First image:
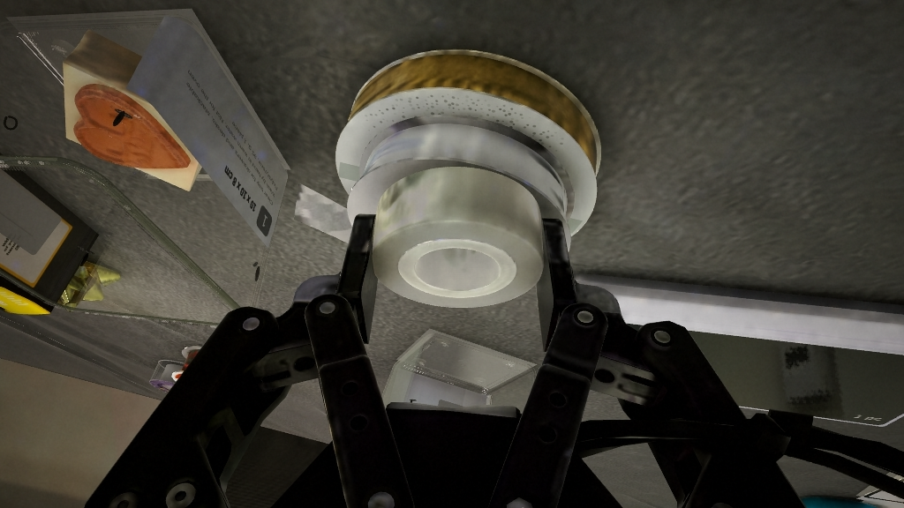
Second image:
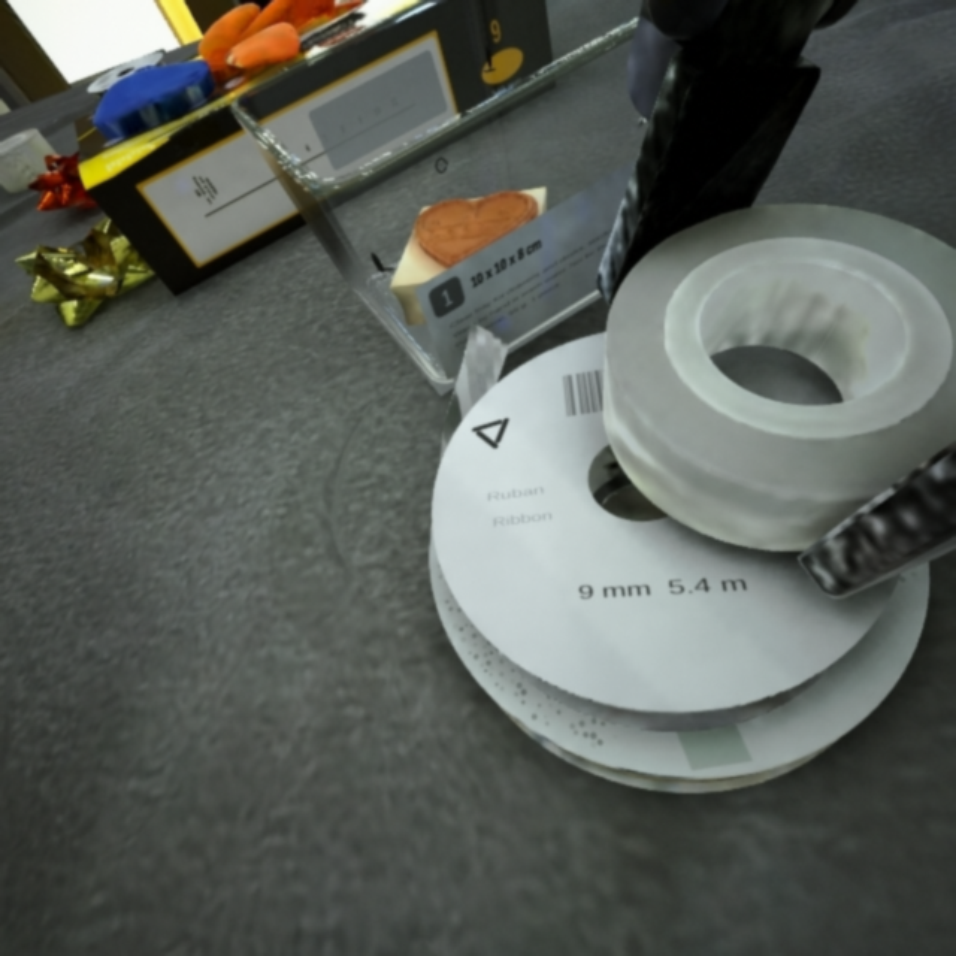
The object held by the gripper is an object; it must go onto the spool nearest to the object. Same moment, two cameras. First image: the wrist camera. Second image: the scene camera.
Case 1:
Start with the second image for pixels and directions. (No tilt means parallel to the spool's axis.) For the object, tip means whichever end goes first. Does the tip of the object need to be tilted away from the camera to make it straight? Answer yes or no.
no

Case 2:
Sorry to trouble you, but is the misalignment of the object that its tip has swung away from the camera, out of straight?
Yes

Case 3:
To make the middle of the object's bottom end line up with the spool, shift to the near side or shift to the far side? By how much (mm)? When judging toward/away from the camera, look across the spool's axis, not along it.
near side, 12.7 mm

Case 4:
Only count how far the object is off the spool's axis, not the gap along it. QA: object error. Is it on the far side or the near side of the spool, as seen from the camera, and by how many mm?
Far side, 12.7 mm

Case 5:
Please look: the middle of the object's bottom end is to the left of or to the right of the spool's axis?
right

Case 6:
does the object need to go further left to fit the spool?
yes
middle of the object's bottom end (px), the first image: (455, 218)
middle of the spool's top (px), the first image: (456, 234)
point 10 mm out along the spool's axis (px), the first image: (451, 257)
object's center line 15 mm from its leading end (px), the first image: (454, 257)
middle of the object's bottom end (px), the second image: (755, 401)
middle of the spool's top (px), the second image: (640, 475)
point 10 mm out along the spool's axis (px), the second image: (639, 443)
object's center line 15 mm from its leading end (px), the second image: (782, 344)
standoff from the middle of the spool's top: 7.8 mm
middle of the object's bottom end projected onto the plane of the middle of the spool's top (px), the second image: (748, 429)
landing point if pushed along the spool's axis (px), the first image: (459, 199)

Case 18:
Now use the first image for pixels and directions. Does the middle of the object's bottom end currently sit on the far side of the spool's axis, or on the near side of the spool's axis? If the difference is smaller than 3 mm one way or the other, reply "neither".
near side

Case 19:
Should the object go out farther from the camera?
Yes

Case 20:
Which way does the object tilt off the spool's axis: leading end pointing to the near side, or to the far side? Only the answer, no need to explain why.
far side

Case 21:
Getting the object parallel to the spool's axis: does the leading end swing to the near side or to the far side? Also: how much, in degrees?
near side, 2.1 deg

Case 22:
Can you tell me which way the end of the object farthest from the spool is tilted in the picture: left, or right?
Right

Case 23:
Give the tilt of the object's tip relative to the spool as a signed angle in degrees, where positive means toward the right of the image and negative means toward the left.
-8.8°
